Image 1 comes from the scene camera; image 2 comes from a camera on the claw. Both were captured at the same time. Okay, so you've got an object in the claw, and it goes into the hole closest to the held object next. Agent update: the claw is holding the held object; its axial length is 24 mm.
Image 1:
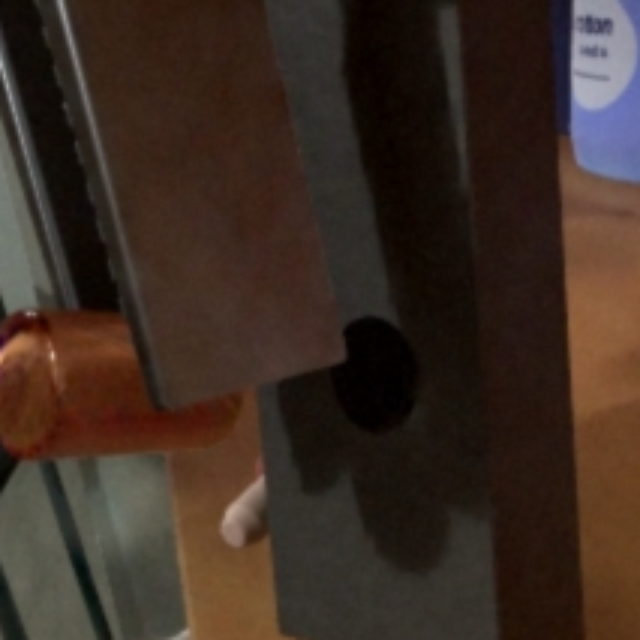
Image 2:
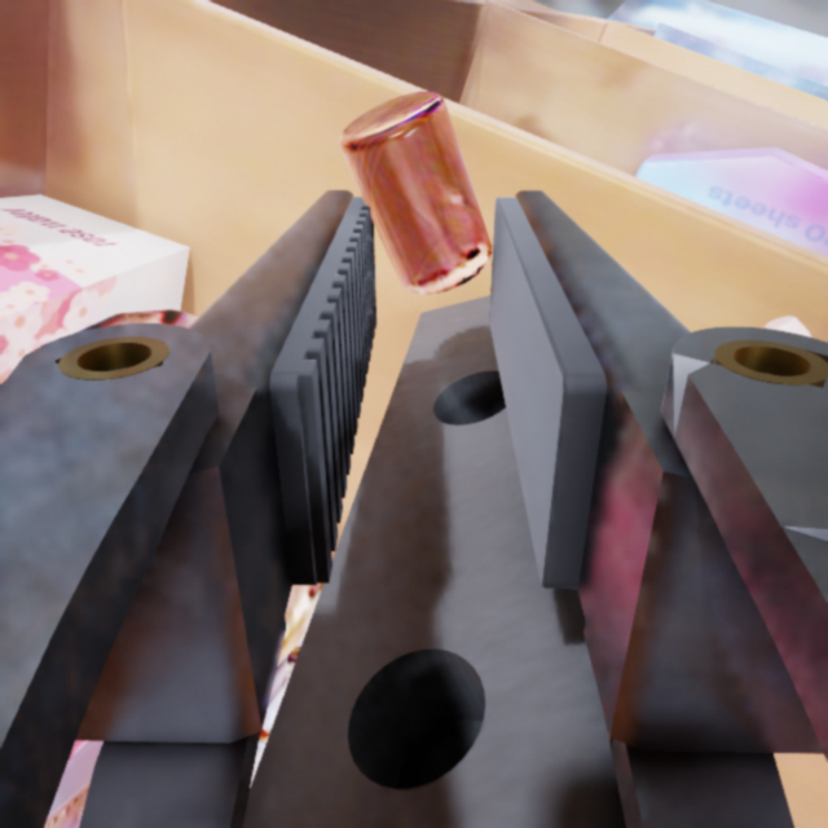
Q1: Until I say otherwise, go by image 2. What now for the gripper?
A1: Tilt the object's back end 8 degrees farther from the camera, pivoting on its leading end. Move the object 3.0 mm left and 3.5 mm farther from the camera. Then guide it straight in.
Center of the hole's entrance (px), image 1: [373, 375]
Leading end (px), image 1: [207, 383]
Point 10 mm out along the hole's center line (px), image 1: [323, 386]
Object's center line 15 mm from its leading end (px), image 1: [99, 384]
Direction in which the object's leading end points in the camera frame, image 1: [0.67, 0.00, 0.74]
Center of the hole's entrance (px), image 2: [475, 396]
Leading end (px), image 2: [446, 267]
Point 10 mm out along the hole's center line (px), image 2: [457, 350]
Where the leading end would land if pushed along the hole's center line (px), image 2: [494, 400]
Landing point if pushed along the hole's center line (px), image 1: [350, 357]
